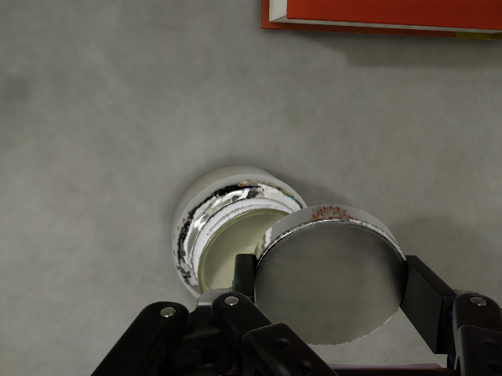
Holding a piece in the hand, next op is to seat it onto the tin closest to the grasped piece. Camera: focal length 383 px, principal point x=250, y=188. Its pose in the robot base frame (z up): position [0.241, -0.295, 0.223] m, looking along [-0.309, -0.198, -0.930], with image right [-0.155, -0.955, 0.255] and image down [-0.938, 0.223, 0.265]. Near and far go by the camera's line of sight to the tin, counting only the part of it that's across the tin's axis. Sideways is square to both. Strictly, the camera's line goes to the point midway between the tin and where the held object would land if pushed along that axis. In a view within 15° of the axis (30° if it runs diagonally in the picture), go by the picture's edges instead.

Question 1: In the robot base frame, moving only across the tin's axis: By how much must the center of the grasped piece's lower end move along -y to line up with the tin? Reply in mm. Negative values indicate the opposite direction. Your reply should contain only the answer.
-23
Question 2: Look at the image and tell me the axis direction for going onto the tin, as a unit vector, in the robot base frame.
[0.00, 0.00, -1.00]
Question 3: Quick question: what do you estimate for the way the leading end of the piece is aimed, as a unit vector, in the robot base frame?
[0.11, -0.28, -0.95]
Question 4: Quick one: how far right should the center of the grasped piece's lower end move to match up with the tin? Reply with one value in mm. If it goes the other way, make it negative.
-23
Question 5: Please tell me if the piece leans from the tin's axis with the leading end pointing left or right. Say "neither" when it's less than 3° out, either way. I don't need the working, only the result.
Right
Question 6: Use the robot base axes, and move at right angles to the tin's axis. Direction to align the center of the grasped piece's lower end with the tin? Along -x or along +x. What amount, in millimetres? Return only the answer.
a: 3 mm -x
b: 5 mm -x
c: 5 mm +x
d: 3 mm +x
b
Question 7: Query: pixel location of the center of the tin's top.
x=261, y=268
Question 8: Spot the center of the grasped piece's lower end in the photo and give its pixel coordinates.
x=324, y=269
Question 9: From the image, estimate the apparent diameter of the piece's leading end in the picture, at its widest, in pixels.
150 px
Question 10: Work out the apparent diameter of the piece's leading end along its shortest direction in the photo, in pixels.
120 px
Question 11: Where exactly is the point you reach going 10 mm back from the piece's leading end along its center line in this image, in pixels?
x=328, y=284
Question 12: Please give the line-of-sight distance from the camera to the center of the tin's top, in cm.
18.8 cm
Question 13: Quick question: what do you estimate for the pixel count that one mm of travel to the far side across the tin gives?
1.8
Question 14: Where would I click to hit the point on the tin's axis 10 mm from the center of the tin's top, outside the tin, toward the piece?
x=267, y=278
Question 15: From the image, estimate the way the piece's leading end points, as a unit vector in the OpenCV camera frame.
[0.01, -0.42, 0.91]
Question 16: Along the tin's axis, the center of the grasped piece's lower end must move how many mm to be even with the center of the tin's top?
24 mm
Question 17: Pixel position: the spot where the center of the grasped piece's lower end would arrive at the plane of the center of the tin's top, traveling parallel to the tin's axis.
x=303, y=247
